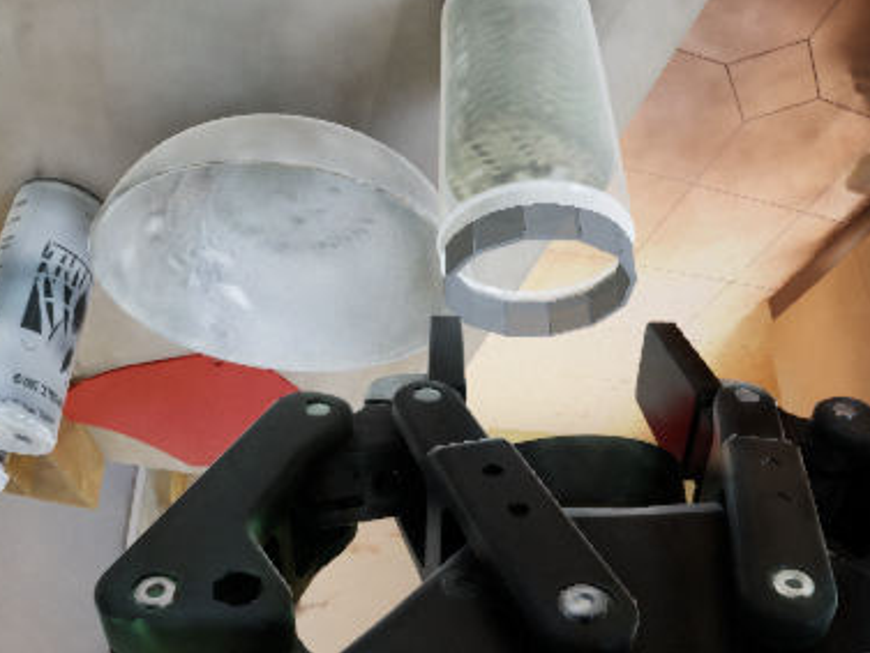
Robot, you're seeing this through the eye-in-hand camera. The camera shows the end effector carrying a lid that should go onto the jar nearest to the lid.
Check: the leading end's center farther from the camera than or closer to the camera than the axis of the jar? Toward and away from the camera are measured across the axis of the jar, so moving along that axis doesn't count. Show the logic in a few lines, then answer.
Leading end at (563, 489), jar at (539, 291)
Gap along the axis ≈ 43.9 mm
Pushed straight on, it lands at (551, 308)
Its miss has a component of 17.7 px farther from the camera
Scale that way ≈ 2.19 px/mm
Offset = 17.7 / 2.19 = 8.1 mm
Final answer: Farther
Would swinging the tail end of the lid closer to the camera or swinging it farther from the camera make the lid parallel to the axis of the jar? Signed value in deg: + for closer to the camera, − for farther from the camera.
-7
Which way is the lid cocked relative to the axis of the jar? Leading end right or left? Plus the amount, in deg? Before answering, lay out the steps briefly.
Leading end at (563, 489)
10 mm back along its center line: (567, 533)
If it were straight, that would be at (566, 534)
The difference has a component of 0.9 px right
At about 4.87 px/mm, that's 0.9 / 4.87 = 0.2 mm
Its tail end leans asin(0.2 / 10) = 1° that way, so its leading end points left
Final answer: Left, 1 degree
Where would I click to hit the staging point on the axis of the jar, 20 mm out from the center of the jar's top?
(544, 371)
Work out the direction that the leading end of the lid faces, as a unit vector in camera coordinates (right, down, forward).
[0.01, -0.77, 0.63]
